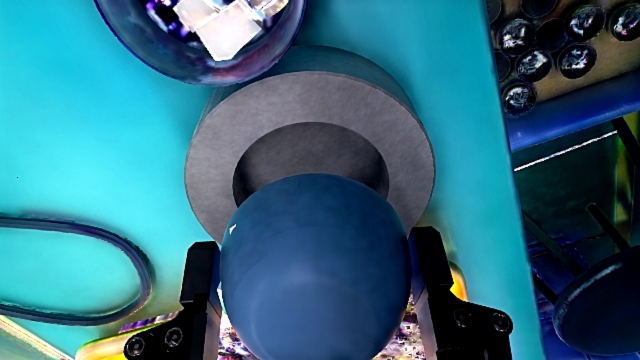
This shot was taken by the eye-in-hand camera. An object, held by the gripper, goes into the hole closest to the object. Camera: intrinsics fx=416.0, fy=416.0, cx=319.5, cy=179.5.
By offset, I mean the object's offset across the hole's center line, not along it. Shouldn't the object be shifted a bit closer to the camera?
No
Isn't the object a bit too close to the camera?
Yes
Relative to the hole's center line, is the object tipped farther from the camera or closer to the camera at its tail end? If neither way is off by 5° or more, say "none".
Closer
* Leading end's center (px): x=315, y=256
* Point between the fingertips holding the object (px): x=314, y=246
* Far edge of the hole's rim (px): x=314, y=246
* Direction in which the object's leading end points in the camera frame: [-0.03, -0.42, 0.91]
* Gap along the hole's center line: 37.5 mm
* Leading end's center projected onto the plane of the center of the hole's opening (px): x=311, y=188
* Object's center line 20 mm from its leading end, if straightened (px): x=317, y=307
